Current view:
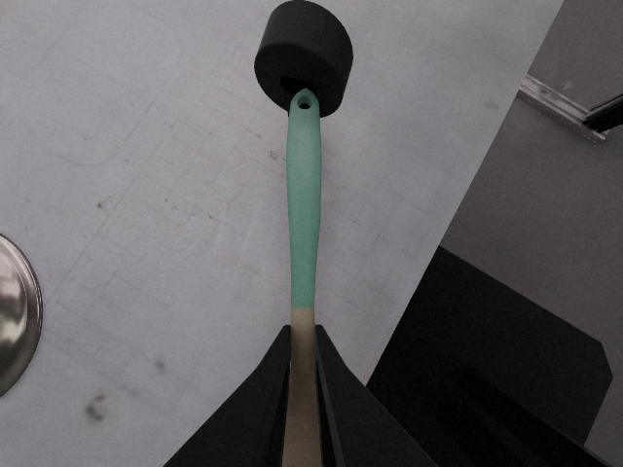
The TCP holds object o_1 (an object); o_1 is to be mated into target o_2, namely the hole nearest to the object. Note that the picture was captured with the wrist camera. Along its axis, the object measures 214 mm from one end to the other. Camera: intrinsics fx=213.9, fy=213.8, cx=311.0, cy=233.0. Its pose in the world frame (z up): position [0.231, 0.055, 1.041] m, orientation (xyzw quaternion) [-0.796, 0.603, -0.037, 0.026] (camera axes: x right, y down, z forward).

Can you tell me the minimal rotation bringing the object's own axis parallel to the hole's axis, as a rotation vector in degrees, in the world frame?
[0, 0, -16]

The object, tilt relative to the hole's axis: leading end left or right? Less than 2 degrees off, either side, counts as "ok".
left

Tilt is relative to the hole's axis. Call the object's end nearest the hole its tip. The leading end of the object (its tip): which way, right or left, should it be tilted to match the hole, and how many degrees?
Right, 15°

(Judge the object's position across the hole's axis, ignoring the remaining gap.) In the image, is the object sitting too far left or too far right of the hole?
Right

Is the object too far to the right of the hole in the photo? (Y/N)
Y

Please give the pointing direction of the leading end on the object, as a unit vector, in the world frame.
[0.96, 0.27, 0.00]

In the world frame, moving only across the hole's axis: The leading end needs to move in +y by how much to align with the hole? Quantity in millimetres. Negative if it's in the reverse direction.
+4

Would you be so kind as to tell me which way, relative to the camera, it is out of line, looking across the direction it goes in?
Toward the camera

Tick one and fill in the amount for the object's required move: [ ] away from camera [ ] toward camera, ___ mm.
Away from camera, 2 mm

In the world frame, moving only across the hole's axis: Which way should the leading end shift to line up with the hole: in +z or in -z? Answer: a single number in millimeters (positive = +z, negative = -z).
-1

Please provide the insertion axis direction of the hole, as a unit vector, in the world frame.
[1.00, 0.00, 0.00]
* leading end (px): (305, 92)
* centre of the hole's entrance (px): (298, 88)
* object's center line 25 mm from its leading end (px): (305, 138)
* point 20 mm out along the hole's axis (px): (287, 123)
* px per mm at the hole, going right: 2.0
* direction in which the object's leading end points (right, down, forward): [0.00, -1.00, 0.08]
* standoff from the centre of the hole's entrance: 1 mm
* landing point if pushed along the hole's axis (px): (306, 89)
